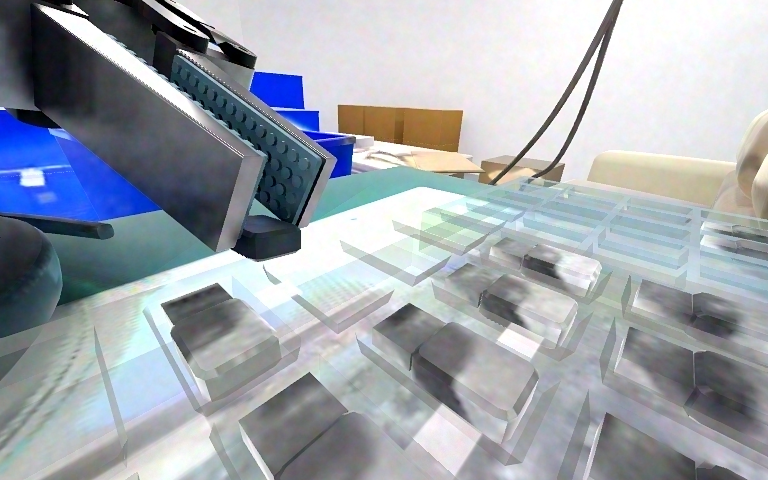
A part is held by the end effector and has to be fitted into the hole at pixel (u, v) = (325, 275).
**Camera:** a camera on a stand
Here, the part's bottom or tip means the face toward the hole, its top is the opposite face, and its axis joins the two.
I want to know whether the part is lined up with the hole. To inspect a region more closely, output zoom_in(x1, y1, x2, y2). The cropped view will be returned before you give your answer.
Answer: zoom_in(80, 10, 550, 480)
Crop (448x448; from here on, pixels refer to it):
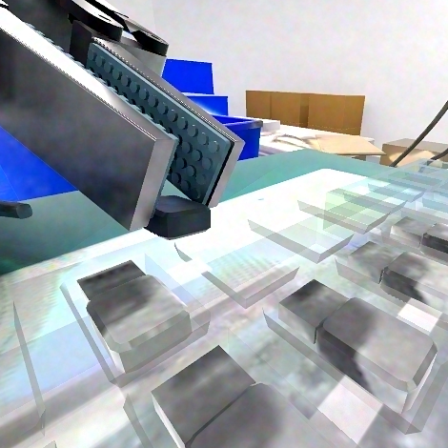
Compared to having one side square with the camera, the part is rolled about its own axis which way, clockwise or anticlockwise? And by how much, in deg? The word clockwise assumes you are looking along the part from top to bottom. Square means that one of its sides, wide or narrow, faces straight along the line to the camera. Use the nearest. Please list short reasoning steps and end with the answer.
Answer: Across its bottom, its midline runs from (137, 228) to (184, 219)
Square to the camera, that would run from (134, 224) to (188, 222)
So it's rolled about 29° anticlockwise
Answer: anticlockwise, 29 degrees
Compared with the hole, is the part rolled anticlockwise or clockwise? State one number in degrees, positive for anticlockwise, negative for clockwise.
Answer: 5
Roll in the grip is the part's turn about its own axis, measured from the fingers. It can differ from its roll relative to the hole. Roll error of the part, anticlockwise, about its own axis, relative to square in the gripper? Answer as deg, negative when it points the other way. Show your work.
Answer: Across its bottom, its midline runs from (137, 228) to (184, 219)
Square in the fingers, that would run from (140, 229) to (181, 218)
So it's rolled about 11° clockwise
Answer: -11
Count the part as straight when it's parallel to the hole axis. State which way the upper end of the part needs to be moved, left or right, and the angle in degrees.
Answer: Left, 5 degrees
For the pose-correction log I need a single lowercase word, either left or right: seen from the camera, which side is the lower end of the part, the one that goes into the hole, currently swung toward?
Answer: left
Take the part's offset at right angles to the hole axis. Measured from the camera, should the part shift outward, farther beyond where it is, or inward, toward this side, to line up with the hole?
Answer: Inward
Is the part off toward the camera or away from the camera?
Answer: away from the camera
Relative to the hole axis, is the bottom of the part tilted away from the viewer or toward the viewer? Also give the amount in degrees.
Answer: toward, 7 degrees
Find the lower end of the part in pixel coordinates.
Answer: (162, 223)
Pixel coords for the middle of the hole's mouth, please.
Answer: (233, 253)
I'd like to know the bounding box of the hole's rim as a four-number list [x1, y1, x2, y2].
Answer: [171, 223, 302, 299]
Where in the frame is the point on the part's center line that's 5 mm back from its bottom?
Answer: (161, 206)
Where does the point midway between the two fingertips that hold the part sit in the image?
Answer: (183, 173)
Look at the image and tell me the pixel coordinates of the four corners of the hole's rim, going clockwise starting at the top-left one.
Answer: (171, 243), (226, 223), (302, 264), (245, 299)
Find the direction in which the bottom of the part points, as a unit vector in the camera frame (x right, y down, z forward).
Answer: [-0.08, 0.96, 0.28]
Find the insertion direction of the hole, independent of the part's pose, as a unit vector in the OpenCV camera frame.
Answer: [-0.03, 0.91, 0.42]
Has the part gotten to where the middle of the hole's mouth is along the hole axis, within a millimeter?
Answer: no
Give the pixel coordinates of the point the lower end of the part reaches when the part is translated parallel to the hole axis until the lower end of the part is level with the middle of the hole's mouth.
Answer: (165, 239)
